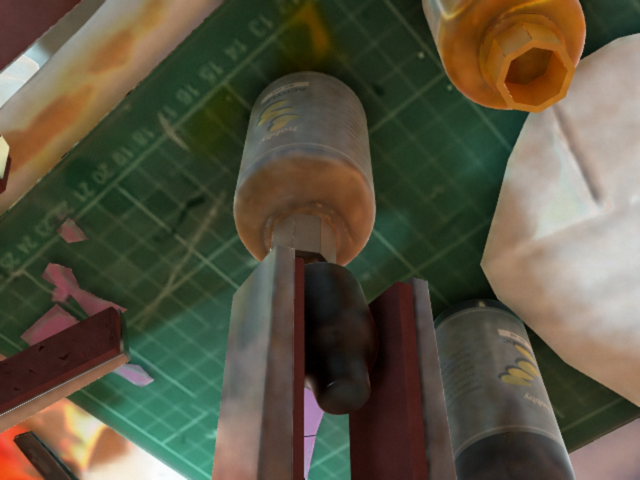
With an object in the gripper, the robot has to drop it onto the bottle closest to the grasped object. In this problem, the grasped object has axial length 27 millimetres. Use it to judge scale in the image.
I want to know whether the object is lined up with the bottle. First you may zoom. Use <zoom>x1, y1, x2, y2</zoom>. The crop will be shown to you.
<zoom>180, 200, 420, 440</zoom>
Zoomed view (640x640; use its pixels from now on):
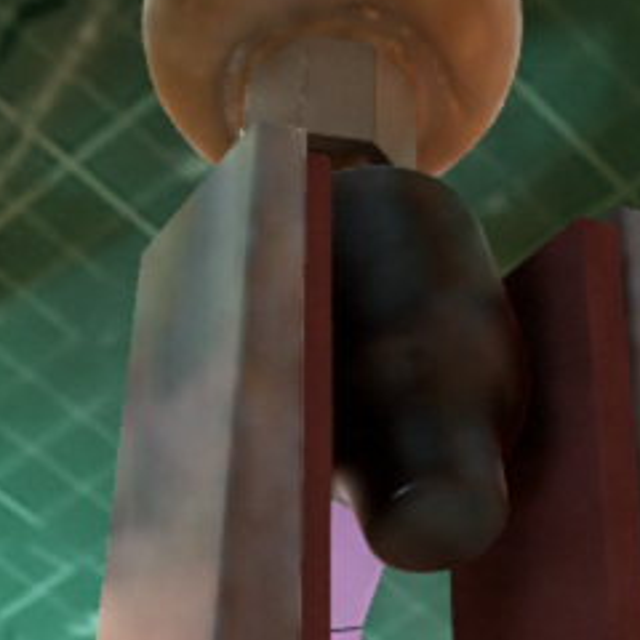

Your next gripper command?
Swing the object's back end 12° to the left and 3° toward the viewer, pivoting on its leading end. Shift the object 3.0 mm to the left and 1.3 mm toward the viewer. Then push it straight on.
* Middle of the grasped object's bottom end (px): (359, 262)
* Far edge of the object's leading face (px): (354, 355)
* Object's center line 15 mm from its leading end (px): (400, 400)
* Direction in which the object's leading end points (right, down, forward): [-0.20, -0.58, 0.79]
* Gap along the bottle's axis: 4.9 mm
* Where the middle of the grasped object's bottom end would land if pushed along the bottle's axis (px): (360, 224)
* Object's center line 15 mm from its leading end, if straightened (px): (356, 394)
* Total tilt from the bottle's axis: 12°
